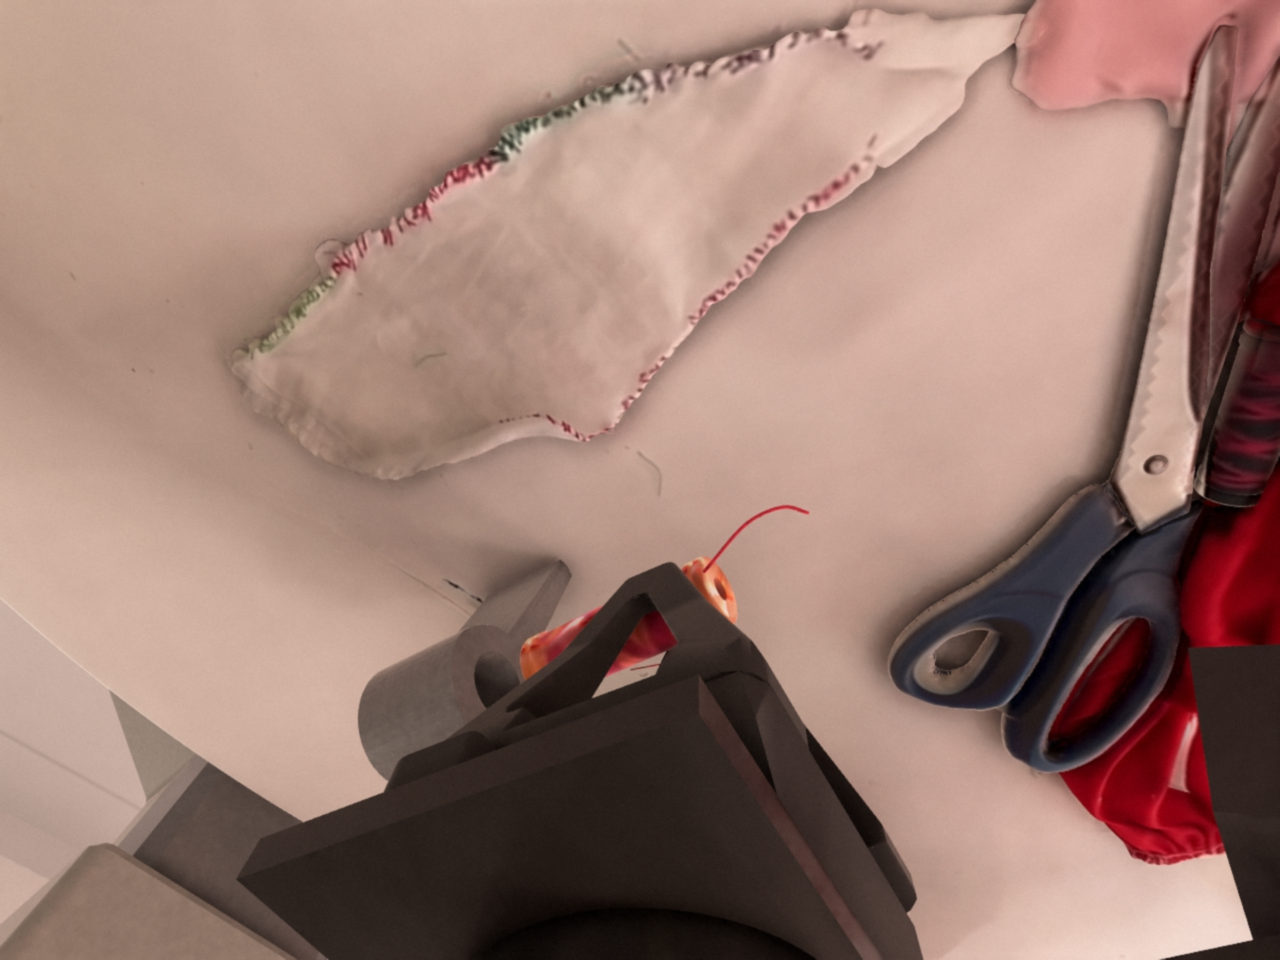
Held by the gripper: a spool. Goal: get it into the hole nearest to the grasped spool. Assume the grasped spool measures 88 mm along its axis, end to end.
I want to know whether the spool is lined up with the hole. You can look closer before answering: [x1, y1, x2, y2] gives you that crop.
[450, 440, 850, 840]
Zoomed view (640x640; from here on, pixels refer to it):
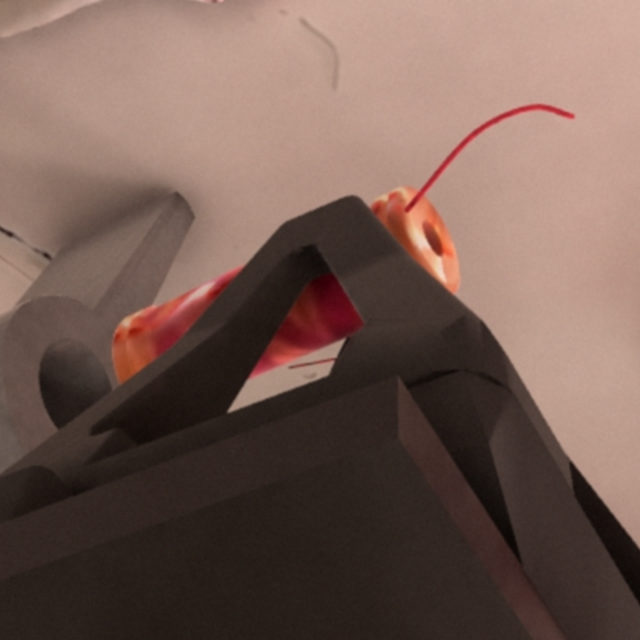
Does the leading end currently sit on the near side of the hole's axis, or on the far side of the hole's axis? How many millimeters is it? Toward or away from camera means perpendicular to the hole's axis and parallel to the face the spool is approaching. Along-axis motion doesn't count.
Near side, 3.8 mm
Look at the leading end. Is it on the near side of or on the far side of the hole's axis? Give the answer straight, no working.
Near side
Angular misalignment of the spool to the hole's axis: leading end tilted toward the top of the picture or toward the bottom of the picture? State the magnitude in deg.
Down, 1°
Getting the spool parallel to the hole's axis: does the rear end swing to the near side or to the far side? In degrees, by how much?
0°
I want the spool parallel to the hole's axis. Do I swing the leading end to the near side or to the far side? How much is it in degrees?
0°
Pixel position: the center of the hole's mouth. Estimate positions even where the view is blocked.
(78, 392)
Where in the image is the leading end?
(143, 368)
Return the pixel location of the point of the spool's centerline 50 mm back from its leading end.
(382, 260)
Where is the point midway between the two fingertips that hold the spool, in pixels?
(361, 259)
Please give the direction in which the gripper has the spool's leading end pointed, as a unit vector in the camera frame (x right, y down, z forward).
[-0.82, 0.44, 0.36]
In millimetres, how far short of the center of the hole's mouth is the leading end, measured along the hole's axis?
18.0 mm
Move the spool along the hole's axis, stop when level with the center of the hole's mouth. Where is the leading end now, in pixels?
(67, 401)
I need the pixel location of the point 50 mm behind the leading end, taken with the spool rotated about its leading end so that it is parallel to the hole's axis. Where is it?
(382, 263)
